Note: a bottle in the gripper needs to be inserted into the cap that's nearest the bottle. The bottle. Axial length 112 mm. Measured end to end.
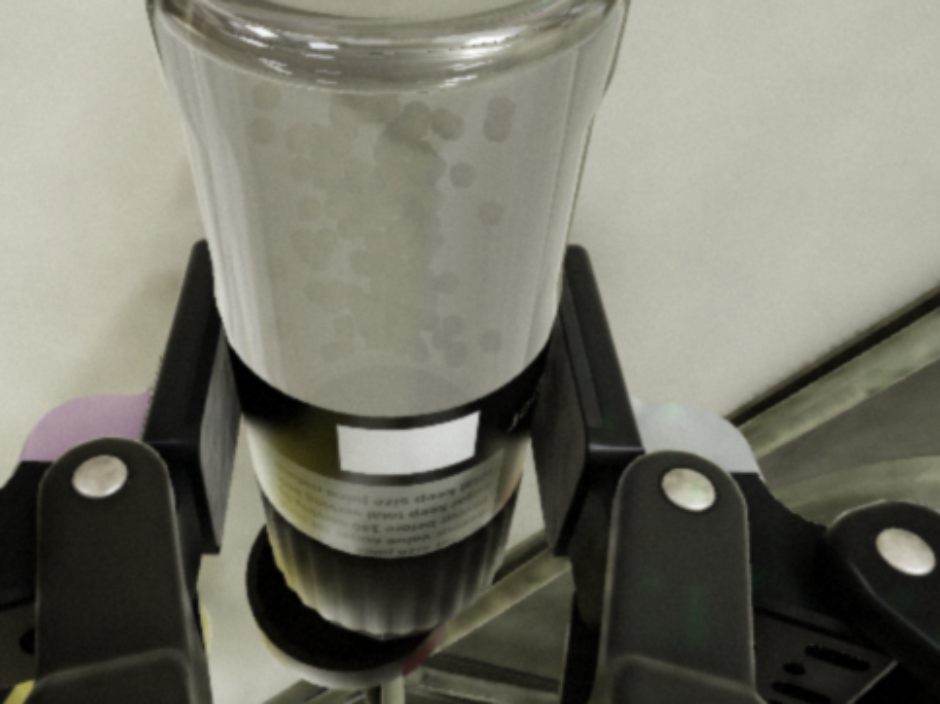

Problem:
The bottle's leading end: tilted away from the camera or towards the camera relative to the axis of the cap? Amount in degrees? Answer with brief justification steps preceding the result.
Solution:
Leading end at [388, 550]
50 mm back along its center line: [388, 383]
If it were straight, that would be at [380, 386]
The difference has a component of 2.6 px away from the camera
At about 5.39 px/mm, that's 2.6 / 5.39 = 0.5 mm
Its tail end leans asin(0.5 / 50) = 1° that way, so its leading end points towards the camera
So: towards, 1°
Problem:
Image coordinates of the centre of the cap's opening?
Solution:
[349, 568]
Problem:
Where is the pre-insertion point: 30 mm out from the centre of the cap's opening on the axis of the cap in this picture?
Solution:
[338, 488]
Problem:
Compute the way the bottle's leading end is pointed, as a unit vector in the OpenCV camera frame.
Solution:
[0.01, 0.64, 0.77]
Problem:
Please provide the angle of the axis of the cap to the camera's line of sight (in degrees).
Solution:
27°
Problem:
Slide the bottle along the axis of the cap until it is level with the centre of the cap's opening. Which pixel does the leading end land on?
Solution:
[389, 569]
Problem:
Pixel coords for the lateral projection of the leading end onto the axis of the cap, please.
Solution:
[347, 549]
